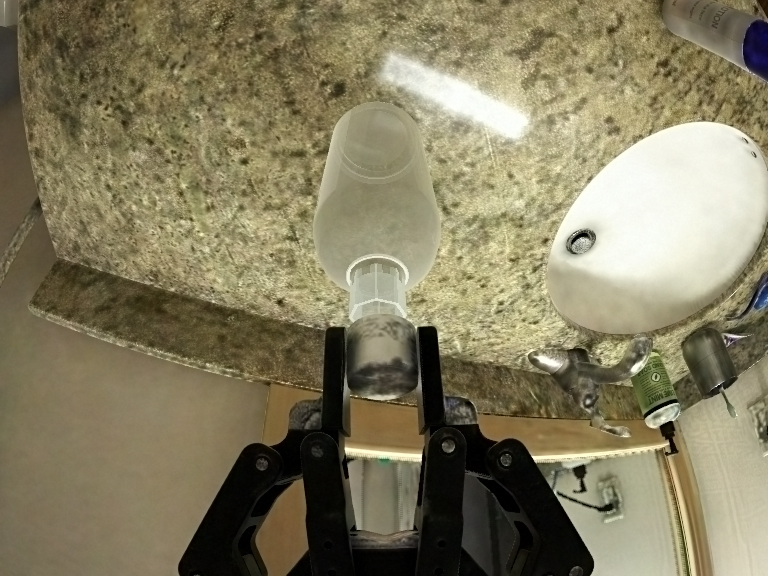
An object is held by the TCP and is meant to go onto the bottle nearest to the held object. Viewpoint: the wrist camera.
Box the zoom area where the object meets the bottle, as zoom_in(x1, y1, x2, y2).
zoom_in(320, 240, 480, 400)
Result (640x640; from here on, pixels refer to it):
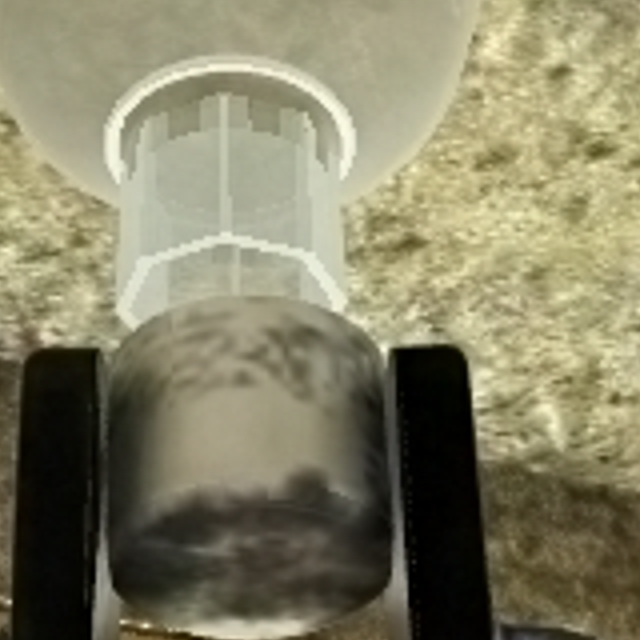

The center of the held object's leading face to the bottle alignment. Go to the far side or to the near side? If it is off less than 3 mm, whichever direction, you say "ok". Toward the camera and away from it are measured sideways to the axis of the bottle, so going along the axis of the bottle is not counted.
Near side

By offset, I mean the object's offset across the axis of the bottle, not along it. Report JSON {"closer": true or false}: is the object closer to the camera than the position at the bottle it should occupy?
{"closer": false}

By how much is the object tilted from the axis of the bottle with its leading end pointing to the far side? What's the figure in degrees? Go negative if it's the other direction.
4
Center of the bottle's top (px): [230, 307]
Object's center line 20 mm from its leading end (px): [250, 557]
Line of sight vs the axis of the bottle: 53 deg
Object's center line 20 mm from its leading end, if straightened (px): [249, 565]
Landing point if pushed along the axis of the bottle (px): [246, 342]
